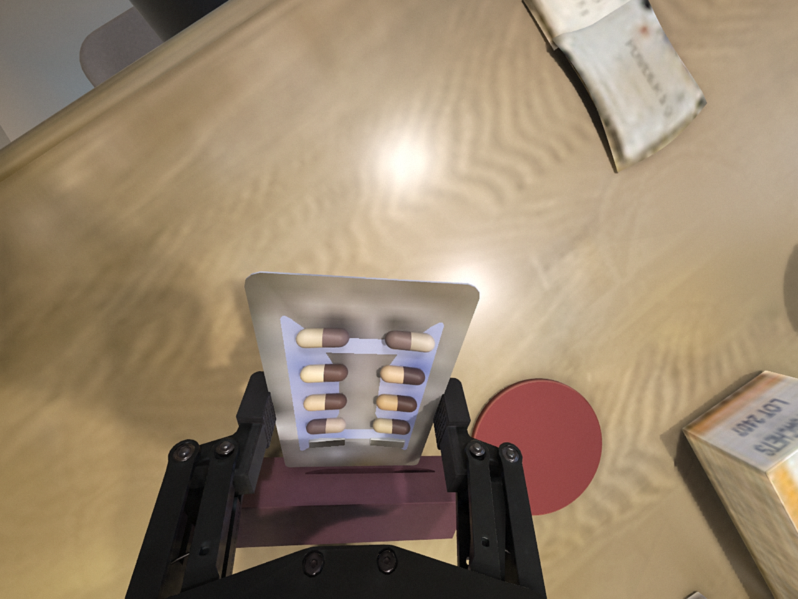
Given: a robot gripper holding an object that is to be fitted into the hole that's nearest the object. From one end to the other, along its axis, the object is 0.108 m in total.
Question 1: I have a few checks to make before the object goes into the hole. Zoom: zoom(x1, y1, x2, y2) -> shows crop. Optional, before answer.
zoom(130, 110, 520, 500)
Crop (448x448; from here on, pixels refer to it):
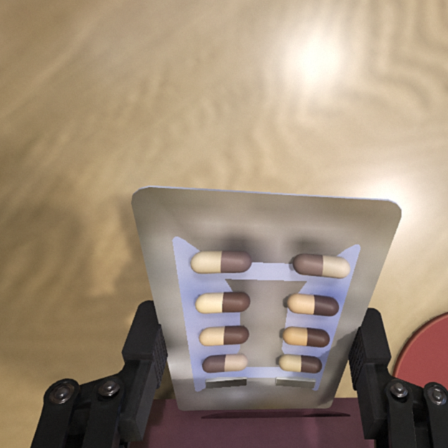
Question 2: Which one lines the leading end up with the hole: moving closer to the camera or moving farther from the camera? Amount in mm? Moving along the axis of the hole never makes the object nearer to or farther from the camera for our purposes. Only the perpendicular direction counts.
0 mm
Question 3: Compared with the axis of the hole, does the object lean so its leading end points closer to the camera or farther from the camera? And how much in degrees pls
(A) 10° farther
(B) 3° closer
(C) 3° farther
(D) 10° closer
A
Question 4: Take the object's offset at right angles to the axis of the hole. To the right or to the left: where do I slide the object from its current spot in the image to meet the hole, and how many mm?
To the right, 9 mm
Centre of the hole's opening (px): (277, 414)
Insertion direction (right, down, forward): [-0.12, 0.85, 0.52]
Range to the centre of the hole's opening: 17.4 cm
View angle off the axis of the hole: 32°
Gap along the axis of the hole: 3 mm
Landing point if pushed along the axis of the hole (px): (256, 413)
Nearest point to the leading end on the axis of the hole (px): (278, 409)
